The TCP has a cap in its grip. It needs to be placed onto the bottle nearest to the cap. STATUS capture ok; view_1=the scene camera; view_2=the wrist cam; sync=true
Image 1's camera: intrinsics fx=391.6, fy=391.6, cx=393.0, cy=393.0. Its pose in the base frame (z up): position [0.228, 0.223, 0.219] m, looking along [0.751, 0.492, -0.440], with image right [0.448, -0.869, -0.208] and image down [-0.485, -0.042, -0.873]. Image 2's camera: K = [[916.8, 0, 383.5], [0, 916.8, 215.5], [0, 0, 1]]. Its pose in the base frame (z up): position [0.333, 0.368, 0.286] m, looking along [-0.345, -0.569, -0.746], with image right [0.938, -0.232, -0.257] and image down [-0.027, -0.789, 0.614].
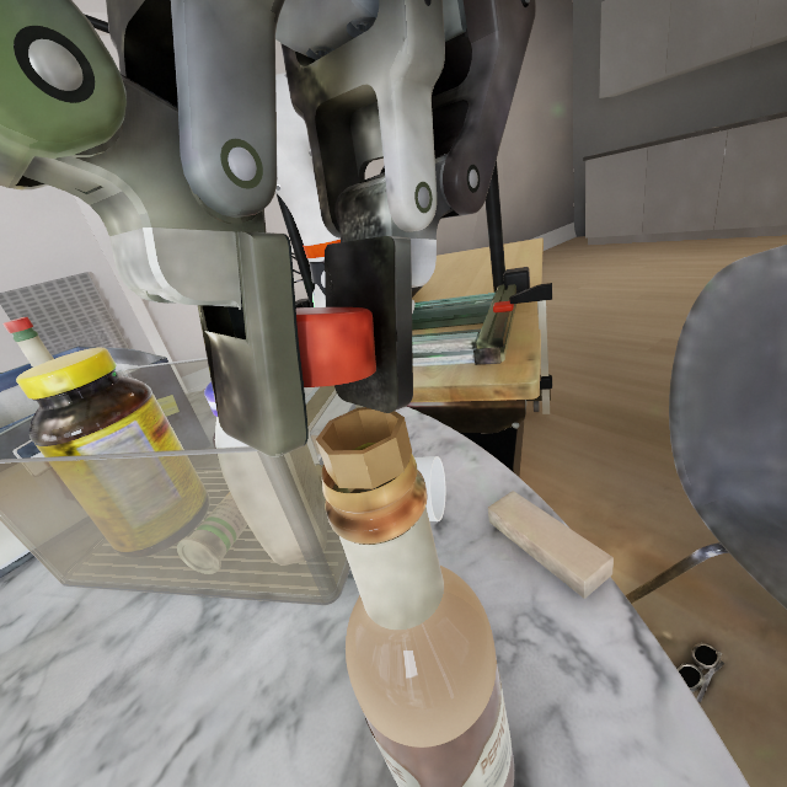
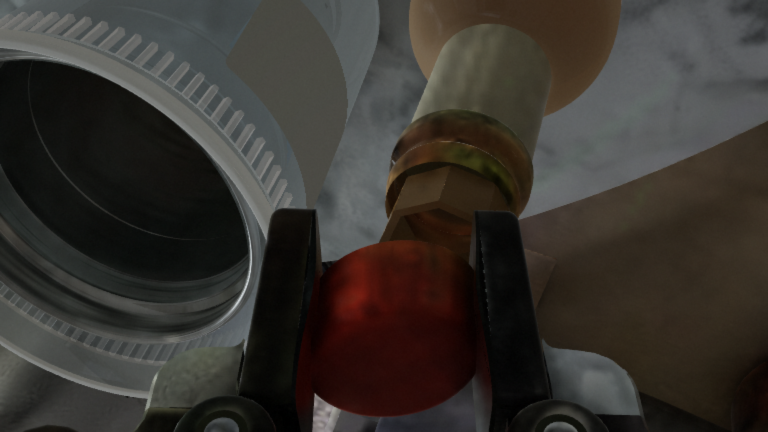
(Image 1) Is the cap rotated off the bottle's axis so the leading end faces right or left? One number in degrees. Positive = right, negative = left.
-13.2
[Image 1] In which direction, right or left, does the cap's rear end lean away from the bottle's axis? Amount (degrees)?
13.2° right
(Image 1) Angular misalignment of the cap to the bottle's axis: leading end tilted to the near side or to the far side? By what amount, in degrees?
8.6° to the near side
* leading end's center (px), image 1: (320,372)
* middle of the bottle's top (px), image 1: (360,428)
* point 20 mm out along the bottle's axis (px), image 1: (337,349)
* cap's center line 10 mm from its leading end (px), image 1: (317,325)
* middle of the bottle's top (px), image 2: (440,251)
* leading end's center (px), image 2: (395,299)
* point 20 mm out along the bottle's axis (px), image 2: (412,337)
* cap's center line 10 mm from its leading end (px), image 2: (396,349)
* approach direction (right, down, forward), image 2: [0.26, -0.61, 0.75]
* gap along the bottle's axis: 15.8 mm
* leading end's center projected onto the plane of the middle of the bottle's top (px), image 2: (418,233)
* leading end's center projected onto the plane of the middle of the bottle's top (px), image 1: (340,433)
